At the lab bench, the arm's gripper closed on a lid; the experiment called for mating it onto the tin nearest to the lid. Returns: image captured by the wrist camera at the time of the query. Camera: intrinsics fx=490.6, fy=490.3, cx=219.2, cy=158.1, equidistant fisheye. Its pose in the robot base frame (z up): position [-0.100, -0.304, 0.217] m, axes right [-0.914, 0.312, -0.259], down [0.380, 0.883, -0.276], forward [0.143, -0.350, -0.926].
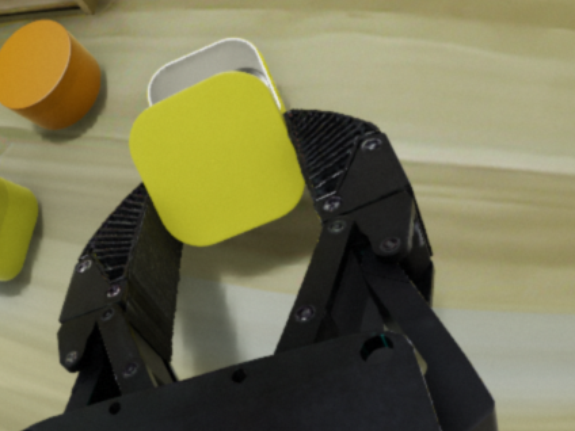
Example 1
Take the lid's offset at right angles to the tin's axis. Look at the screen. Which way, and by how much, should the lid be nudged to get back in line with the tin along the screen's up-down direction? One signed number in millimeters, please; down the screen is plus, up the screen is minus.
-30 mm
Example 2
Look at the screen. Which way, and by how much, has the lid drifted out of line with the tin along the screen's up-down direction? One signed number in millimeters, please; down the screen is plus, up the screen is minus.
+30 mm
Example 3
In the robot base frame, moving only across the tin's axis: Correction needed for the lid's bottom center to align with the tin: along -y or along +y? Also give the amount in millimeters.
31 mm -y
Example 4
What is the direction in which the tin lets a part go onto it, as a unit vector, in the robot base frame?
[0.00, 0.00, -1.00]
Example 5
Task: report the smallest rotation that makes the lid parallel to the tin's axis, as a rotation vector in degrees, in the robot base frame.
[25, -5, 0]
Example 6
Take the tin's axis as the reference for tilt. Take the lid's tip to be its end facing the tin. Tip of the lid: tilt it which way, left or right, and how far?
4° to the right
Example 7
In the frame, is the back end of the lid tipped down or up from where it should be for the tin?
down
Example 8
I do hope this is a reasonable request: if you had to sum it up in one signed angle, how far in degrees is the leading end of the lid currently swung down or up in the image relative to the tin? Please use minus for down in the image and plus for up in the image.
+25°
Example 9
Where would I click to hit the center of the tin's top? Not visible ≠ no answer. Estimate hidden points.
(211, 100)
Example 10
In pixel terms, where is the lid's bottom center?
(219, 157)
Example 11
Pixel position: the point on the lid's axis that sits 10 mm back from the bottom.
(215, 161)
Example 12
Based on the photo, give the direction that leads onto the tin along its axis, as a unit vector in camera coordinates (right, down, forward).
[0.26, 0.28, 0.93]
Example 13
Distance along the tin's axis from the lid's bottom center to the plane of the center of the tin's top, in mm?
15 mm
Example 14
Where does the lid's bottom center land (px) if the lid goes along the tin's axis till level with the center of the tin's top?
(229, 167)
